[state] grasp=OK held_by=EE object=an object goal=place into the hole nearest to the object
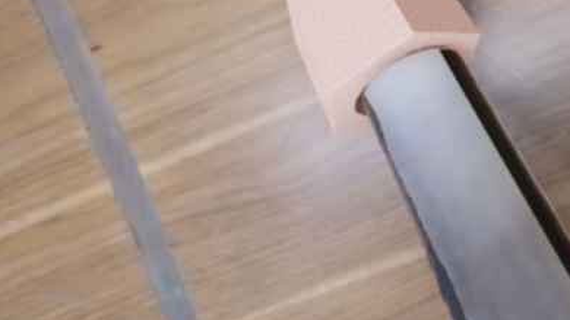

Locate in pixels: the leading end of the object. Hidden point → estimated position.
(412, 78)

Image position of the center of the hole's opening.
(406, 85)

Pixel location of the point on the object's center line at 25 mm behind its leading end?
(438, 129)

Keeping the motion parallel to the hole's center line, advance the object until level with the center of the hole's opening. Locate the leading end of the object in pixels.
(410, 75)

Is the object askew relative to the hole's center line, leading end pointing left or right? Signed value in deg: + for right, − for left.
+2

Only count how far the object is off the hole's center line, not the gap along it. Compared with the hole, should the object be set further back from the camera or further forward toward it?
Further back

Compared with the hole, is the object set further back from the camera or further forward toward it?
Further forward

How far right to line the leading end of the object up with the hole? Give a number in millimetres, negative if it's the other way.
-4

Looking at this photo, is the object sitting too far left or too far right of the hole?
It's sitting too far right.

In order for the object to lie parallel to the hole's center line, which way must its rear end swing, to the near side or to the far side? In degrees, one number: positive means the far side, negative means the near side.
0
